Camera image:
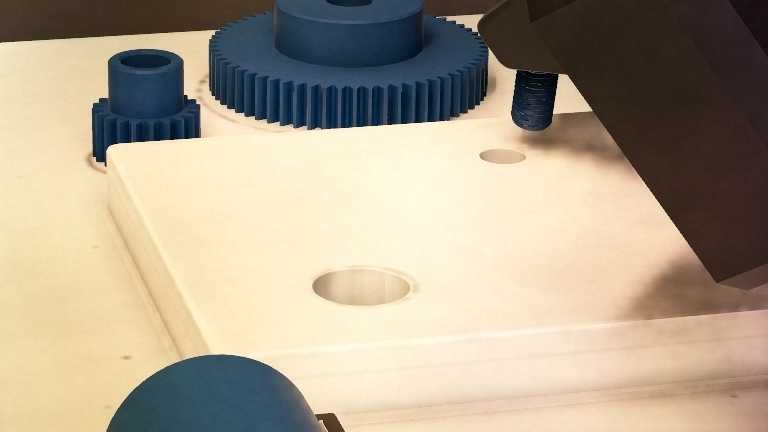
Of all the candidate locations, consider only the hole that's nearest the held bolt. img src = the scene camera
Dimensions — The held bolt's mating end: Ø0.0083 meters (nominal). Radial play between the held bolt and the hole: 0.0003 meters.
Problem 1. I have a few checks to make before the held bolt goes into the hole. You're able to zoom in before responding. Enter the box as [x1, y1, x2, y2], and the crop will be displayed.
[450, 40, 610, 200]
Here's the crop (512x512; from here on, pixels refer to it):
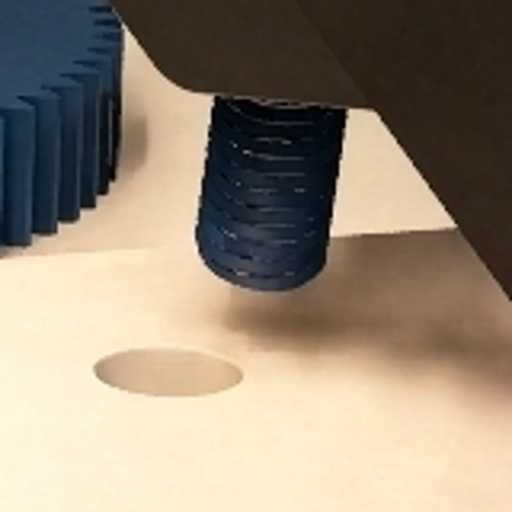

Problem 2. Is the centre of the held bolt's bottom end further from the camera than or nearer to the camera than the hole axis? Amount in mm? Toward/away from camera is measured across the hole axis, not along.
Further, 6.3 mm

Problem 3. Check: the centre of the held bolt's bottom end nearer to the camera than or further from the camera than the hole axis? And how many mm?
Further, 6.3 mm

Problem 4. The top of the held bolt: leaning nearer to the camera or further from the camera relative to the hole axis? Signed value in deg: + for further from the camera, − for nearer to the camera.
-17.5

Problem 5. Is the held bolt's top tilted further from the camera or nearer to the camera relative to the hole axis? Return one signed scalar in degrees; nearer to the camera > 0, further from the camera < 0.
17.5

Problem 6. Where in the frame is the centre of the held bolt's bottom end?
(259,250)

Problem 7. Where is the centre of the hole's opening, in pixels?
(168,370)

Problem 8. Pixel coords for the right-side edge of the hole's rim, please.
(242,373)

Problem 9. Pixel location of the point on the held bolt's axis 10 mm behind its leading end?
(278,119)

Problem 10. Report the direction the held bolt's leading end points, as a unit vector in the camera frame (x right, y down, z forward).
[-0.08, 0.78, 0.63]

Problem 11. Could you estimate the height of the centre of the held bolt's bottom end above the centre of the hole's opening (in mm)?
5.8 mm

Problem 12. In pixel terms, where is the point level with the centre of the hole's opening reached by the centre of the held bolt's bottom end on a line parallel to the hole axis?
(256,339)

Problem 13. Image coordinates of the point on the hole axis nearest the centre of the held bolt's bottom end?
(172,280)
